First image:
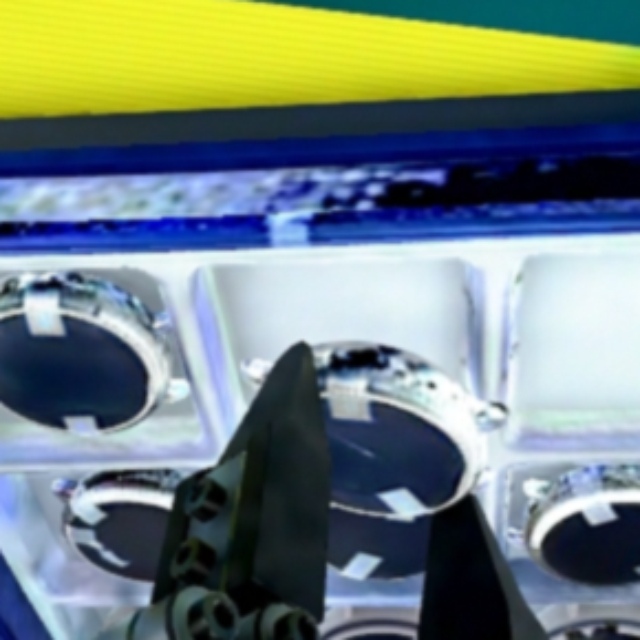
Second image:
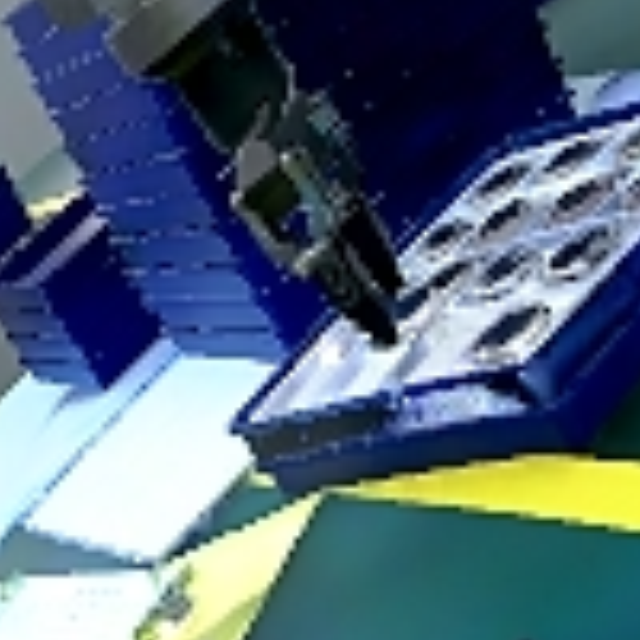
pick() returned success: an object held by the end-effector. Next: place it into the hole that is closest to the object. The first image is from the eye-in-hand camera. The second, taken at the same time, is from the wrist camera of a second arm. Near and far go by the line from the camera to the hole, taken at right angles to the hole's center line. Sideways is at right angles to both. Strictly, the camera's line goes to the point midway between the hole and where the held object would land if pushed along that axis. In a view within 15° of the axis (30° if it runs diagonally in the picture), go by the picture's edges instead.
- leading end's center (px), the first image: (375, 406)
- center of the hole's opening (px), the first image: (343, 364)
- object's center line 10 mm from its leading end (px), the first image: (365, 449)
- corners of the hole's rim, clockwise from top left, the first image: (183, 263), (479, 256), (478, 448), (233, 450)
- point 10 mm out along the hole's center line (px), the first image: (339, 399)
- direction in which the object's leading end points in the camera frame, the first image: [0.19, -0.69, 0.69]
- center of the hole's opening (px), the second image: (437, 346)
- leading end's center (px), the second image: (406, 329)
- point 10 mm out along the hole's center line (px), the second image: (429, 331)
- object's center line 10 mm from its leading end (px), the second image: (399, 312)
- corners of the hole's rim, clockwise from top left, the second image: (438, 318), (504, 303), (437, 378), (372, 391)
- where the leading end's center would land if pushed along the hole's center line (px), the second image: (421, 357)
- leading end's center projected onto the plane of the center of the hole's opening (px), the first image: (379, 341)
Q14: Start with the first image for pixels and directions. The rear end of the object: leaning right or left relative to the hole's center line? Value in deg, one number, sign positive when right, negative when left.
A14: -8
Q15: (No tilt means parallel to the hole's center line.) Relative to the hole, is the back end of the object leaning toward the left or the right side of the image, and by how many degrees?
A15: Toward the left side, 8 degrees
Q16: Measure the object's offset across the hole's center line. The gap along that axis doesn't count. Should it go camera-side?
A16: No.
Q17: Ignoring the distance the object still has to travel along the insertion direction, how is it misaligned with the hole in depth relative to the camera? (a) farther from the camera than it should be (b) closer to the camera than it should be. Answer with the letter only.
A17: b
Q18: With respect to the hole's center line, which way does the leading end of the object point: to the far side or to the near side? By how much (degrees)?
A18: 4° to the near side
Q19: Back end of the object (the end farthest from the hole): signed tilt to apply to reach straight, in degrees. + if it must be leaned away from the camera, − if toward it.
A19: -4°
